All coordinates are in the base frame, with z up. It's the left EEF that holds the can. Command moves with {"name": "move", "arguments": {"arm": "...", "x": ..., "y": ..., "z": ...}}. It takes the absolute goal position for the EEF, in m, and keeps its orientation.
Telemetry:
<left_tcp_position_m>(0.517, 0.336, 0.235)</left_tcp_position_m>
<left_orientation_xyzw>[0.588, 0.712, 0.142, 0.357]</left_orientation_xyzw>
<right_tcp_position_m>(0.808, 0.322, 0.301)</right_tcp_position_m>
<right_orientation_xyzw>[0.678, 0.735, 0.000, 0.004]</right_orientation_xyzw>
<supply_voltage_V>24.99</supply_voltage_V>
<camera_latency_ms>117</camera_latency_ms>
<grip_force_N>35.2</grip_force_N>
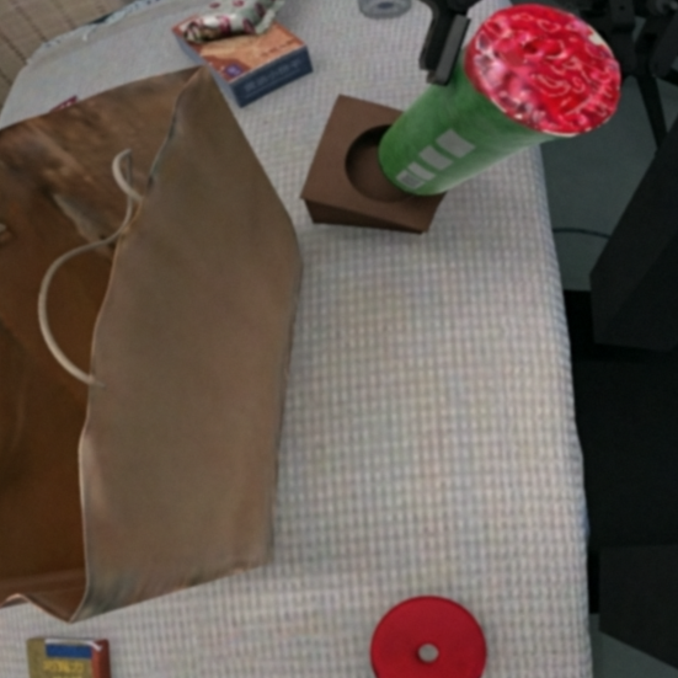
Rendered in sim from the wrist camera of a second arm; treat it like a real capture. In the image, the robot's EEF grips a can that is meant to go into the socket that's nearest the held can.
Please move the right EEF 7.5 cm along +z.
{"name": "move", "arguments": {"arm": "right", "x": 0.808, "y": 0.322, "z": 0.376}}
